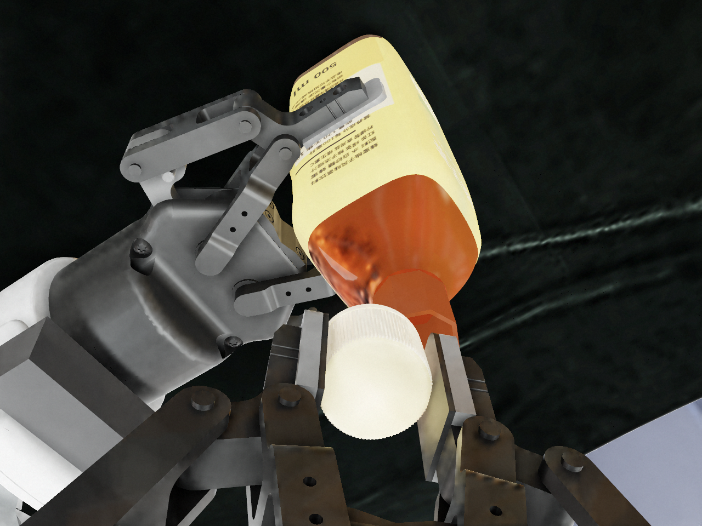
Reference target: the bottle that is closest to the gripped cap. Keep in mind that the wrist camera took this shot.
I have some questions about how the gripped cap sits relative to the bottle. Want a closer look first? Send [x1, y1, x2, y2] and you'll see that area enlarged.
[190, 150, 530, 490]
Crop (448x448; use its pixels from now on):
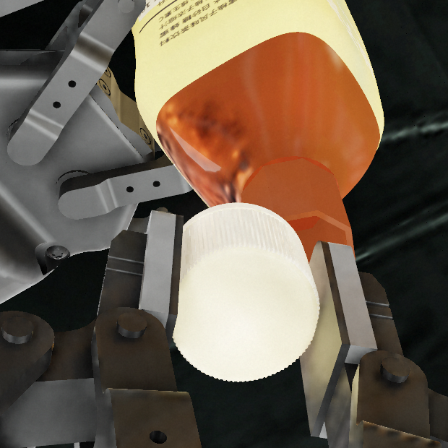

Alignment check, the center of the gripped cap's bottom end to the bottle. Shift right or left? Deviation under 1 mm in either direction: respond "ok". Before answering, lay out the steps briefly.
Leading end at (237, 267), bottle at (303, 254)
Gap along the axis ≈ 4.7 mm
Pushed straight on, it lands at (234, 254)
Its miss has a component of 67.3 px left
Scale that way ≈ 4.46 px/mm
Offset = 67.3 / 4.46 = 15.1 mm
Final answer: right

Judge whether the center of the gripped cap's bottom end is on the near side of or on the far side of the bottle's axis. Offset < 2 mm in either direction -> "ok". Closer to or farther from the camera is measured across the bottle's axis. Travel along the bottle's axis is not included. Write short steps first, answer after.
Leading end at (237, 267), bottle at (303, 254)
Gap along the axis ≈ 4.7 mm
Pushed straight on, it lands at (234, 254)
Its miss has a component of 14.3 px to the near side
Scale that way ≈ 3.47 px/mm
Offset = 14.3 / 3.47 = 4.1 mm
Final answer: near side

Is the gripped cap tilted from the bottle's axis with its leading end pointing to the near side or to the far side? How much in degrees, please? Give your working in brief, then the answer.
If it were straight, the gripped cap would be seen about 40° from end-on
It's seen about 23° from end-on
Its rear end leans 40 - 23 = 17° to the near side, so its leading end points to the far side
Final answer: far side, 17 degrees
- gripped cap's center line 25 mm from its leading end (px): (245, 317)
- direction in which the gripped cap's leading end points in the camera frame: [-0.04, -0.27, 0.96]
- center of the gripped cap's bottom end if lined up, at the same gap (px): (307, 267)
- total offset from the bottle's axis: 15.7 mm
